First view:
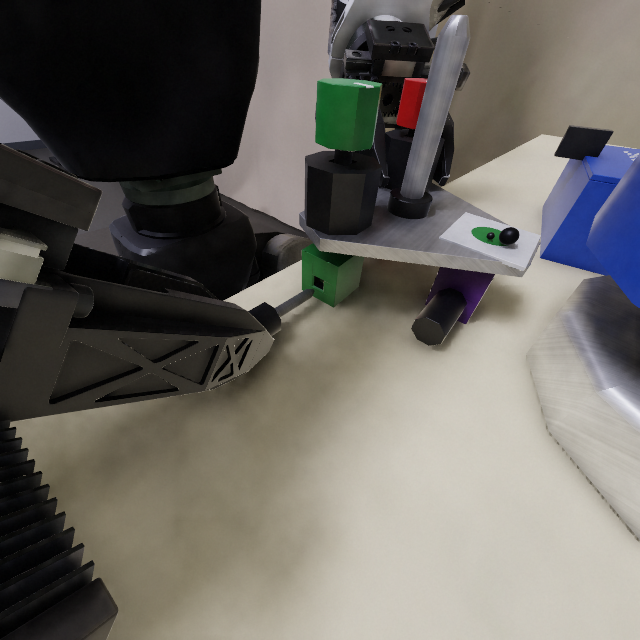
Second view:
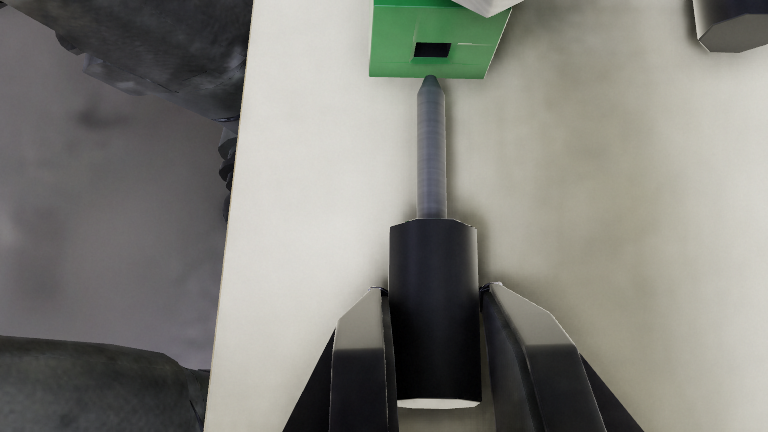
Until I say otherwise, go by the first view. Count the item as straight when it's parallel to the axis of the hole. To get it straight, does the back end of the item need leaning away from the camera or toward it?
Away from the camera

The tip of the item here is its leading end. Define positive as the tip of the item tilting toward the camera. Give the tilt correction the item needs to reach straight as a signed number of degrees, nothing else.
3.0

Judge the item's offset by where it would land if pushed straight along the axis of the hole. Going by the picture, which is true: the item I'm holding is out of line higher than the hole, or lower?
lower

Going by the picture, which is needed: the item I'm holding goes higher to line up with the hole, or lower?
higher

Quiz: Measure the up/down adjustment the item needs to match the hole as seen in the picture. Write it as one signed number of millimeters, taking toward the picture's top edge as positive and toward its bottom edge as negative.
+1 mm

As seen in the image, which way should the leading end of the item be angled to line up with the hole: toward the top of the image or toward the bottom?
top

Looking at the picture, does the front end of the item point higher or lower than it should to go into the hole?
lower

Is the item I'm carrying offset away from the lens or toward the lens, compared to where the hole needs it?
It's offset away from the lens.
